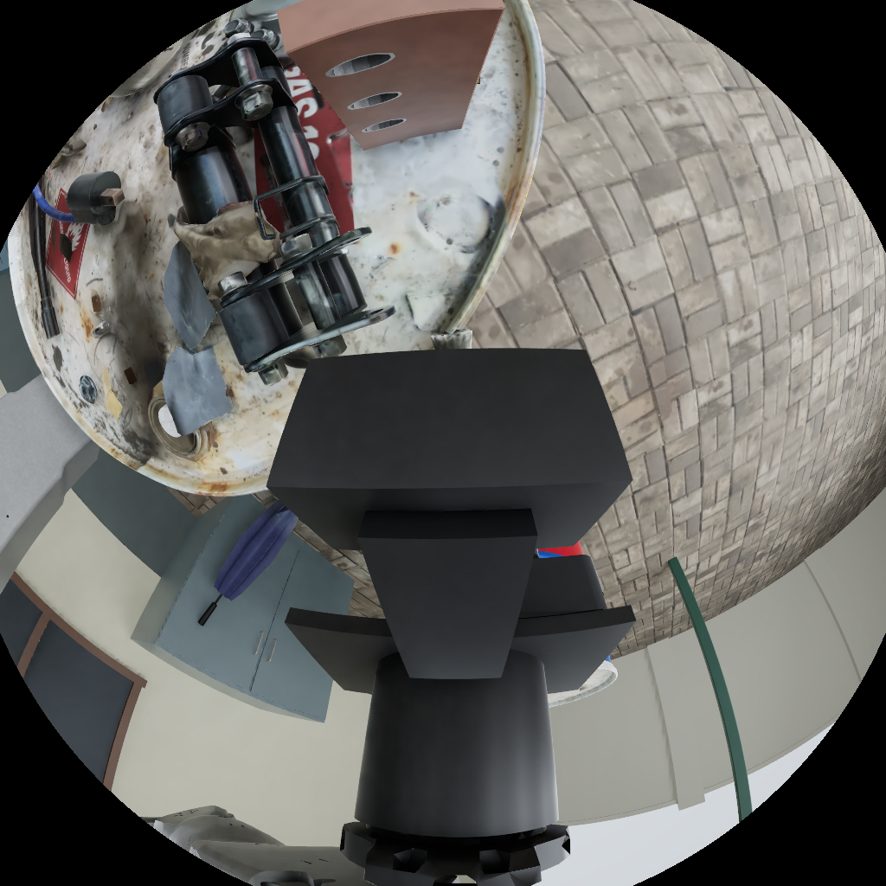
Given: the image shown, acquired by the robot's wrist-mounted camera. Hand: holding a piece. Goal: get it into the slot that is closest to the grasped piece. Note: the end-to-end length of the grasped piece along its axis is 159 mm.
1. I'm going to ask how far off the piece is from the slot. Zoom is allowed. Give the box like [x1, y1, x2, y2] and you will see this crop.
[190, 0, 680, 490]
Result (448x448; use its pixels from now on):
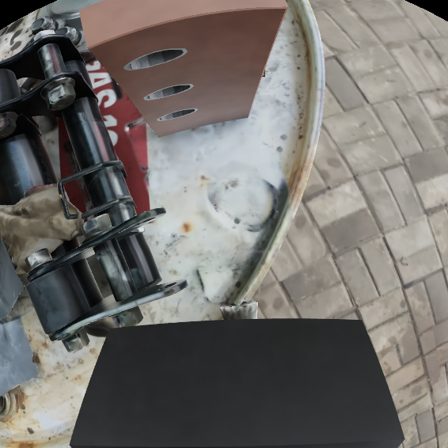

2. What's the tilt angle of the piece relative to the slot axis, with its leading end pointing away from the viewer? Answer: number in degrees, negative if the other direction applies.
-3.1

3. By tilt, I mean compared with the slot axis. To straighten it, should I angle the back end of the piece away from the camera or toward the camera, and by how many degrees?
Toward the camera, 3.1 degrees

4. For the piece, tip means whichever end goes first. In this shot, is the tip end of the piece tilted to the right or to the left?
It's tilted to the right.

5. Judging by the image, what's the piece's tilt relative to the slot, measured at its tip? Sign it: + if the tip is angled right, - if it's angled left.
9.5°

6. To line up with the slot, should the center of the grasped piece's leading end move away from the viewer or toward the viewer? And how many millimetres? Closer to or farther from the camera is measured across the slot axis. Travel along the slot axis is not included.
away, 7 mm

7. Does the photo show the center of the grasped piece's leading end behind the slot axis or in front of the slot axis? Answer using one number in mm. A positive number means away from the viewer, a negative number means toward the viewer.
-7

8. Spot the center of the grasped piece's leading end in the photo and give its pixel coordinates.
(239, 302)

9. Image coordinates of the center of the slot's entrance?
(168, 91)

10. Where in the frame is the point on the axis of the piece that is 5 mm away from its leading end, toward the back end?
(239, 313)

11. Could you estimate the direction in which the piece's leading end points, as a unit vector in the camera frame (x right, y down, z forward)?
[-0.06, -0.80, -0.60]

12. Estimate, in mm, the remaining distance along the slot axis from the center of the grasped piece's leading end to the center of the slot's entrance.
102 mm

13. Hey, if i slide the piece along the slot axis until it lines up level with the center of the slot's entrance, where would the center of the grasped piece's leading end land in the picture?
(180, 81)

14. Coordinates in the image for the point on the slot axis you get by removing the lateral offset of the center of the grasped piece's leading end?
(225, 301)

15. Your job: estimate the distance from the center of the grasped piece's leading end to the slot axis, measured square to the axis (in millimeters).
9 mm
